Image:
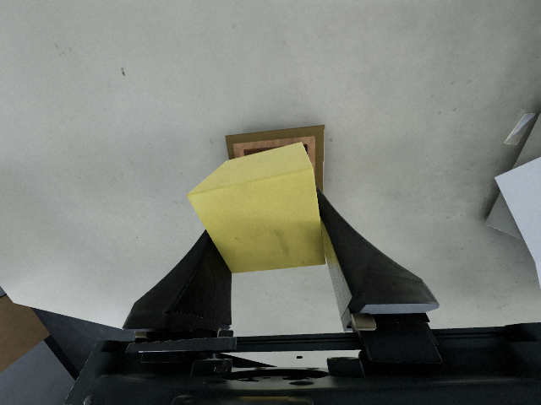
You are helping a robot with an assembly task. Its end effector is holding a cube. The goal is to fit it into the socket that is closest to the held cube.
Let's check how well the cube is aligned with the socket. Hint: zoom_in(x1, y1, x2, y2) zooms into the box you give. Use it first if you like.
zoom_in(180, 110, 340, 270)
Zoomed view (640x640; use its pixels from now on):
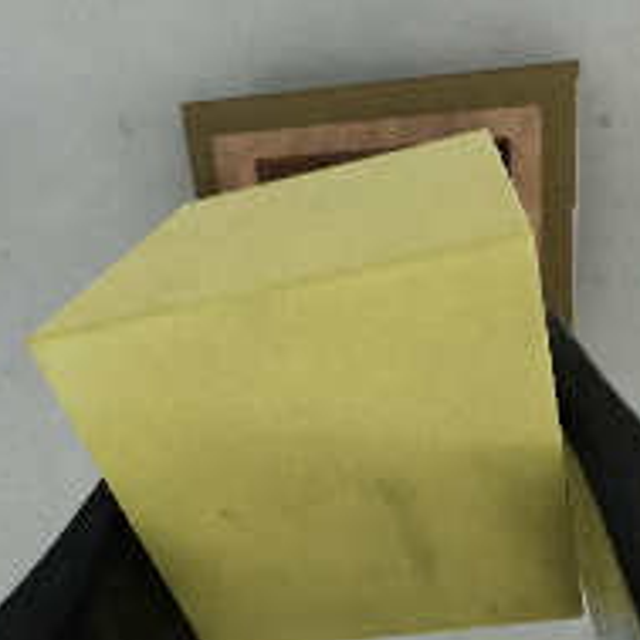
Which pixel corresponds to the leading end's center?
(367, 307)
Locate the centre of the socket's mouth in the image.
(380, 283)
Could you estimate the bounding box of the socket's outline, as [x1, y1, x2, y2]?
[239, 136, 514, 403]
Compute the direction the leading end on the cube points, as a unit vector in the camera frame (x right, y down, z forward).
[0.09, -0.51, 0.86]
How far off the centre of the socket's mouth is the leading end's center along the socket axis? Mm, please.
Hard to tell at this size: probably 14 to 30 mm. A closer look would settle it.
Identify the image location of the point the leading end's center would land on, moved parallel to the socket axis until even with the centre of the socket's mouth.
(380, 288)
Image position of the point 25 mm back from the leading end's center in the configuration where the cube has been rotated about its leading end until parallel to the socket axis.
(343, 343)
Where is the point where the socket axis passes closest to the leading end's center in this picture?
(368, 302)
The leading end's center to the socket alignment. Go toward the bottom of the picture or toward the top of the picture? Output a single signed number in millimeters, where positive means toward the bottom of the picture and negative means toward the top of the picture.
-1.1
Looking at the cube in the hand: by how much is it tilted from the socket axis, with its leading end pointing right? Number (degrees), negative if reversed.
-4.9
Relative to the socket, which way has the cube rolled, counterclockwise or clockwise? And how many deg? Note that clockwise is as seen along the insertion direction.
8.5° counterclockwise
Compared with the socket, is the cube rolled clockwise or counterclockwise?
Counterclockwise
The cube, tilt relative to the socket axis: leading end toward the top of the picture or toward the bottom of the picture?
Up
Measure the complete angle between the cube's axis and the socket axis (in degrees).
11.4
